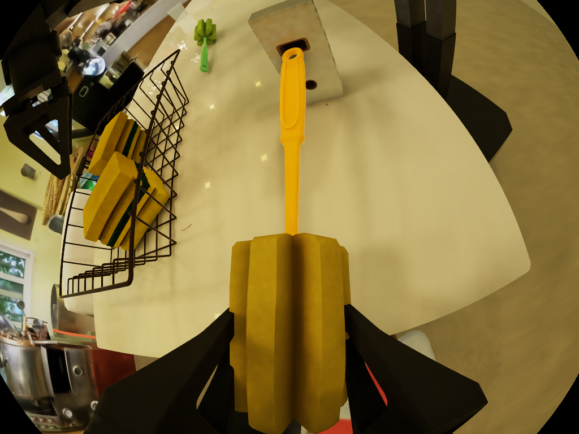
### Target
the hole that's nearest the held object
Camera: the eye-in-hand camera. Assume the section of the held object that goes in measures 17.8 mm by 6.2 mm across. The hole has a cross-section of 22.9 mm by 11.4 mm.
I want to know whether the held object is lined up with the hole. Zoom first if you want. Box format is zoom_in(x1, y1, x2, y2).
zoom_in(230, 10, 330, 110)
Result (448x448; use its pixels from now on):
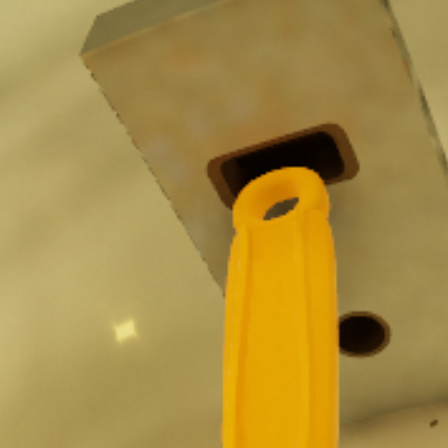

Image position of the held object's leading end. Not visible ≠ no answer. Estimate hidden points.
(280, 179)

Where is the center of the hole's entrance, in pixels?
(282, 167)

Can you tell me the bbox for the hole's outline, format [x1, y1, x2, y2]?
[221, 131, 343, 203]

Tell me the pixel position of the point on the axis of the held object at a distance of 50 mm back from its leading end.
(280, 326)

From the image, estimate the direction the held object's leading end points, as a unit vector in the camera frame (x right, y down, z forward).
[0.01, -0.95, 0.31]

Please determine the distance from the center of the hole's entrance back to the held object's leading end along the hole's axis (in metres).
0.001 m

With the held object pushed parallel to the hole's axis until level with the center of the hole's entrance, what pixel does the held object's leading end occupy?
(281, 176)

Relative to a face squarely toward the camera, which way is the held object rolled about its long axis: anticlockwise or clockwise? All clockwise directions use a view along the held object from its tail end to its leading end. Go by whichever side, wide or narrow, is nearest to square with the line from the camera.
Anticlockwise

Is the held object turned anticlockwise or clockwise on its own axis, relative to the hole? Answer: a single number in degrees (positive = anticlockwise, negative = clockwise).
0

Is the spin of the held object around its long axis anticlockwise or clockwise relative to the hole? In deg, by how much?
0 deg

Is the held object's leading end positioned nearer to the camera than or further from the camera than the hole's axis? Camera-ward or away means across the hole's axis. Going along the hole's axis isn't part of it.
Further

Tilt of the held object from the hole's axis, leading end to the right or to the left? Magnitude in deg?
0 deg

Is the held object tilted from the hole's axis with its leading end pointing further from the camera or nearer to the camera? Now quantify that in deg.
0 deg

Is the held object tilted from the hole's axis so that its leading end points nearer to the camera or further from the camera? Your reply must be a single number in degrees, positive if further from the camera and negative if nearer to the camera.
0

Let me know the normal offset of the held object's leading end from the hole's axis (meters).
0.002 m
